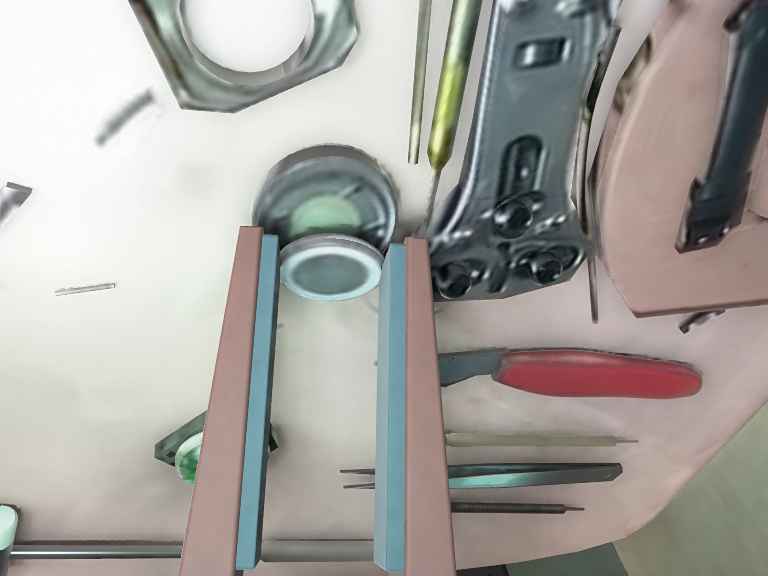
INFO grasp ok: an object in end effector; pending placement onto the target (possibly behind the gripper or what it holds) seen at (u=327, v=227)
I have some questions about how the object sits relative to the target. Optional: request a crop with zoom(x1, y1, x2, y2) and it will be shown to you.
zoom(140, 50, 470, 380)
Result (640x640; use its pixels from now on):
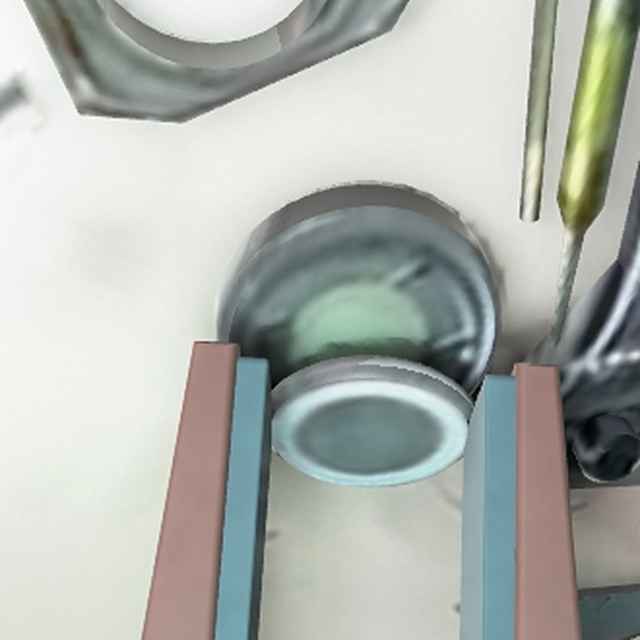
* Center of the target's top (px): (363, 343)
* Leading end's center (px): (370, 414)
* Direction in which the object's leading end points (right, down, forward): [-0.02, -0.84, 0.54]
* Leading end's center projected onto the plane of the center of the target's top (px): (364, 389)
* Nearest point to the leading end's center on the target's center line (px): (370, 367)
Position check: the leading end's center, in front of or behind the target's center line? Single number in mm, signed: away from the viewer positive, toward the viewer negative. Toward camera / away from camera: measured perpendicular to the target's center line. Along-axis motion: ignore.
6.5
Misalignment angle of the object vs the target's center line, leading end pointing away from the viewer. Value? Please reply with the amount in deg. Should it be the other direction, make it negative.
-14.2
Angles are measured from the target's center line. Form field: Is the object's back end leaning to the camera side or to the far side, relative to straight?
The back end leans 14.2° to the far side.
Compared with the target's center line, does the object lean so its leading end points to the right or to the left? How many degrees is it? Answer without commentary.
13.4° right
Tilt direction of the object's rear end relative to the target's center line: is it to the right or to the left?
Left
